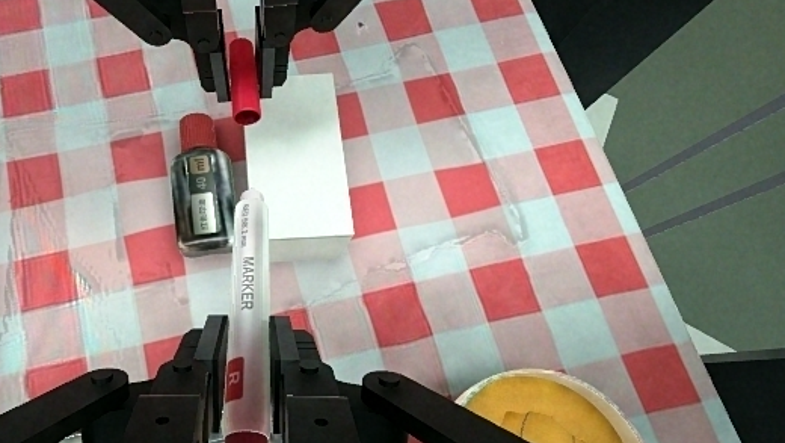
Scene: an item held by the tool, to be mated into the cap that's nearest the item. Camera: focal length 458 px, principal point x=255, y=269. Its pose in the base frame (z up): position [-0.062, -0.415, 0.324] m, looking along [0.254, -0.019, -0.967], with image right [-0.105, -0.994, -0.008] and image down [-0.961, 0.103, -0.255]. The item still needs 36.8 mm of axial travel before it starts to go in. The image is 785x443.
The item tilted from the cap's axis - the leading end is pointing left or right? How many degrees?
Right, 4°
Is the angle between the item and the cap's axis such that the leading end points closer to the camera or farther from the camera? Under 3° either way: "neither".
Farther
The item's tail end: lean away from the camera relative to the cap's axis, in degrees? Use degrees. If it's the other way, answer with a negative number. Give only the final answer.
-26
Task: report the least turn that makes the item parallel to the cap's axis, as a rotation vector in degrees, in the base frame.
[-1, -26, 5]
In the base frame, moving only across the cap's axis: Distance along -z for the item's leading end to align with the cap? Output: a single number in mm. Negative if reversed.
0.1
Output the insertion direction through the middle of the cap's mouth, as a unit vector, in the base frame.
[1.00, -0.02, 0.00]
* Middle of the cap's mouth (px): x=247, y=117
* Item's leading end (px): x=252, y=188
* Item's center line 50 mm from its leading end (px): x=250, y=272
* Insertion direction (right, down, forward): [-0.08, -0.96, 0.25]
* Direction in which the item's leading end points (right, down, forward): [0.01, -0.76, 0.65]
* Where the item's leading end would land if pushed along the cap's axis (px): x=246, y=117
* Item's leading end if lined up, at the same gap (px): x=253, y=188
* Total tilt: 26°
